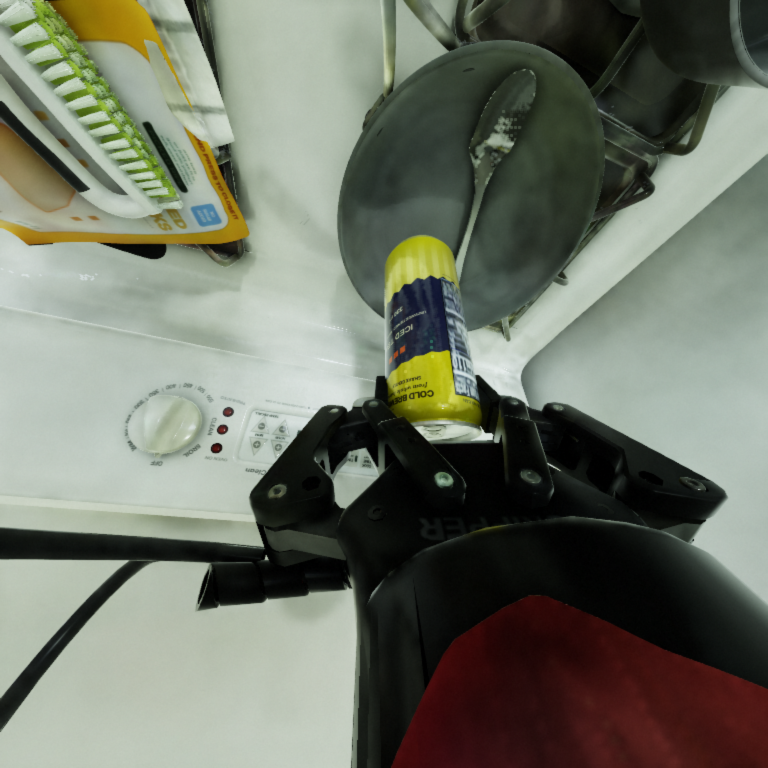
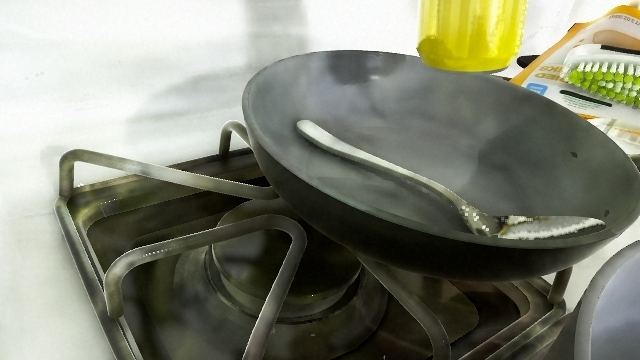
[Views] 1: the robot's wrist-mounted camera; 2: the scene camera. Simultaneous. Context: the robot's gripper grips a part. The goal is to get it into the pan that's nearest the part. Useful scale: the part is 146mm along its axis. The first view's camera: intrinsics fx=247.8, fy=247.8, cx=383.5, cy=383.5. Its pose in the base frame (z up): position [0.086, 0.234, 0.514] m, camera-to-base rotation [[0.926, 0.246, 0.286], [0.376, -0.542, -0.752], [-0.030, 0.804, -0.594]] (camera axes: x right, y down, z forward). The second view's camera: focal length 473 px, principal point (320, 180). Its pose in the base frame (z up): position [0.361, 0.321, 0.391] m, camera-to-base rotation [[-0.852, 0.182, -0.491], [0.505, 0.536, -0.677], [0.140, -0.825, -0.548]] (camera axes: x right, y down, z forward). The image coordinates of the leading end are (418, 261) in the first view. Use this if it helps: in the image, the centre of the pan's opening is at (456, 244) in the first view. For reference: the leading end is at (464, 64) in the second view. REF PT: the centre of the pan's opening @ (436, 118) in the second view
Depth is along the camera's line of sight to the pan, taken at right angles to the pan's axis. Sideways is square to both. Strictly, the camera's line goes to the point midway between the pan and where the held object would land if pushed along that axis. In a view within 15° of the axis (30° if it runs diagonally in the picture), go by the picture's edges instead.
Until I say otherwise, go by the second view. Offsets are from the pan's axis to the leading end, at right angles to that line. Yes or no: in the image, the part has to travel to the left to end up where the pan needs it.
Yes
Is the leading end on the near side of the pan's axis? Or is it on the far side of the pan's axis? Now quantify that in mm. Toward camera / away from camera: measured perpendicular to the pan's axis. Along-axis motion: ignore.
34 mm to the far side
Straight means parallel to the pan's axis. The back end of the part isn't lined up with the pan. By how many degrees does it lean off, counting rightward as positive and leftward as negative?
-11.4°
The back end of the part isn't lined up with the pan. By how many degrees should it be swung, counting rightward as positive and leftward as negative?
+11.4°
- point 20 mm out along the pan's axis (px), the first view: (460, 255)
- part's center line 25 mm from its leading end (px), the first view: (420, 283)
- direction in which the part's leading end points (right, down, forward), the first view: [0.00, -0.91, 0.42]
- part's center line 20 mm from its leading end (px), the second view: (468, 28)
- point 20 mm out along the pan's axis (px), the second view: (446, 83)
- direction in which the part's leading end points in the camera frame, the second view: [0.04, 0.88, 0.47]
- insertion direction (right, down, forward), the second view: [-0.14, 0.82, 0.55]
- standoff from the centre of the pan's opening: 22 mm
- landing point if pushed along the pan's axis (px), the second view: (453, 99)
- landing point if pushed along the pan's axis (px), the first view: (416, 249)
